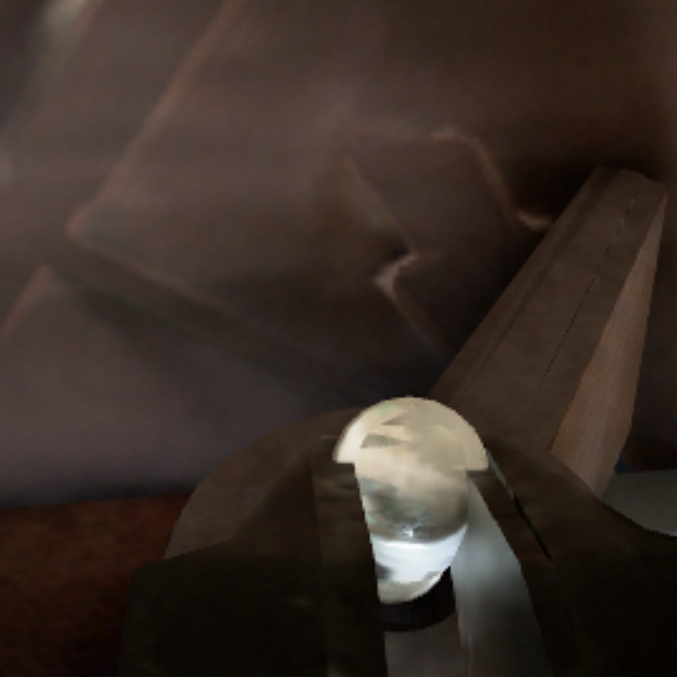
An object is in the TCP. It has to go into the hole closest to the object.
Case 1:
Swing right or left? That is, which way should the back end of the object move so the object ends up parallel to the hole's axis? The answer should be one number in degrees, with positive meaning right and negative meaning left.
-3

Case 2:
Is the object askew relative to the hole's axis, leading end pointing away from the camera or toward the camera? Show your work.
If it were straight, the object would be seen about 40° from end-on
It's seen about 13° from end-on
Its back end leans 40 - 13 = 27° toward the camera, so its leading end points away from the camera
=> away

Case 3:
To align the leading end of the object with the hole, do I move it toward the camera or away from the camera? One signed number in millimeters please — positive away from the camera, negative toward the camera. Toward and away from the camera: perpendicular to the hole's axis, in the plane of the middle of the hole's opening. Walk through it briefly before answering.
Leading end at (388, 546), hole at (396, 571)
Gap along the axis ≈ 2.9 mm
Pushed straight in, it lands at (387, 571)
Its miss has a component of 0.3 px away from the camera
Scale that way ≈ 10.29 px/mm
Offset = 0.3 / 10.29 = 0.0 mm
=> 0.0
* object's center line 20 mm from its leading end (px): (408, 478)
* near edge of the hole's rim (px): (394, 632)
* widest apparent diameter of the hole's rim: 152 px
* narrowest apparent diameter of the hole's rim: 117 px
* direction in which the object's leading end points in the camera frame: [-0.01, 0.29, 0.96]
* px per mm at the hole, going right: 13.3
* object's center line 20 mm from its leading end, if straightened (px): (394, 352)
